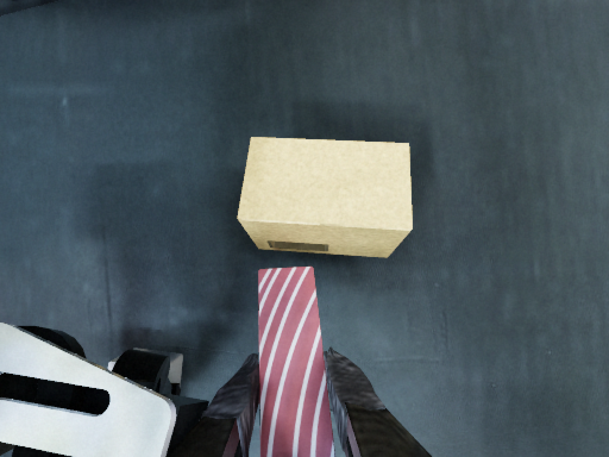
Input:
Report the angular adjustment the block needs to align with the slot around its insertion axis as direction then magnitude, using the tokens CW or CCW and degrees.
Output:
CCW 4.4

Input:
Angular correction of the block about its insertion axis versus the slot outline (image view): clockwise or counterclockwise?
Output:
counterclockwise

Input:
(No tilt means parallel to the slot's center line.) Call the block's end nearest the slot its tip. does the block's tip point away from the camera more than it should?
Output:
yes

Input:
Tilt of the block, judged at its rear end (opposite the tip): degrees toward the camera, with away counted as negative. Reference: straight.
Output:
16.4°

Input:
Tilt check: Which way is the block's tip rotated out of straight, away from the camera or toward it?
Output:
The tip is rotated 16.4° away from the camera.

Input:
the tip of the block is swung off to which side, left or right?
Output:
left

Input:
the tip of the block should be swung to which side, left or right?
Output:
right

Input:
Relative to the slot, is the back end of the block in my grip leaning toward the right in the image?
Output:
Yes

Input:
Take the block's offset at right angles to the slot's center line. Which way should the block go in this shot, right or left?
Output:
It should go right.

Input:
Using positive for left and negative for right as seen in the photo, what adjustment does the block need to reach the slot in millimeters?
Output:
-4.7 mm

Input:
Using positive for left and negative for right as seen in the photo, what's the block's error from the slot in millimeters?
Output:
+4.7 mm
